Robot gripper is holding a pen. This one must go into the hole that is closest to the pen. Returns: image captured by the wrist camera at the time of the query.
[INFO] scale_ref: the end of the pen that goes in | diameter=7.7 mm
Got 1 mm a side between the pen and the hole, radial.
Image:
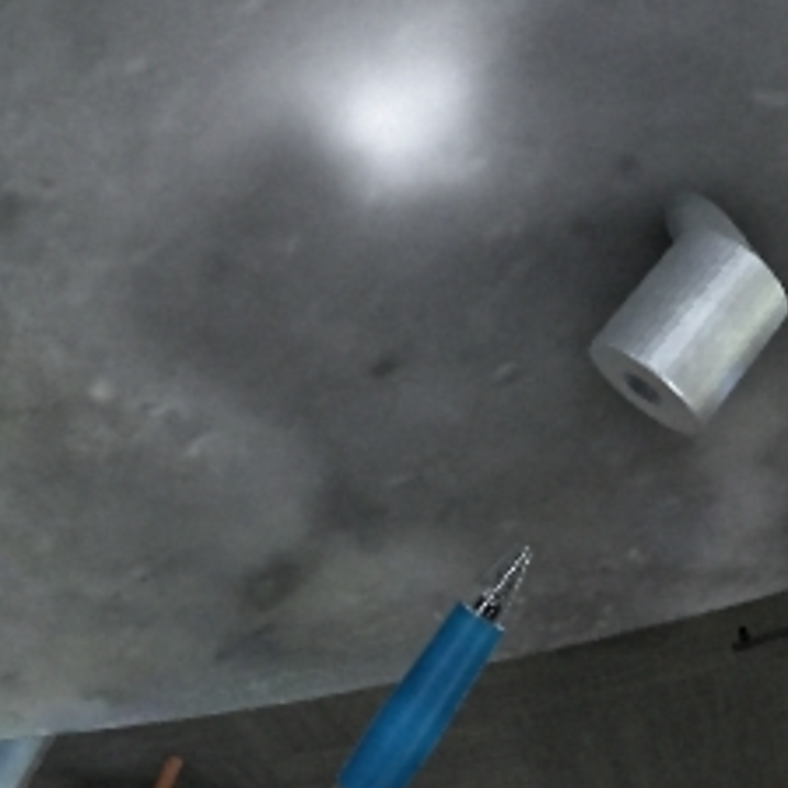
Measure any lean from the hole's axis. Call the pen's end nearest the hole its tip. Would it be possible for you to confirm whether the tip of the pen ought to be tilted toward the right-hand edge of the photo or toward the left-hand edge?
It ought to be tilted toward the right-hand edge.
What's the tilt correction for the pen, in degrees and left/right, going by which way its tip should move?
6° right
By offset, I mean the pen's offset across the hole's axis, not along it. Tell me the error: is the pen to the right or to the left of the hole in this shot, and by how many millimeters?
To the right, 2 millimeters
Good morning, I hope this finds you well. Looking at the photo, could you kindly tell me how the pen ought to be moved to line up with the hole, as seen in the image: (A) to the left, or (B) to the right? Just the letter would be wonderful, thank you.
A
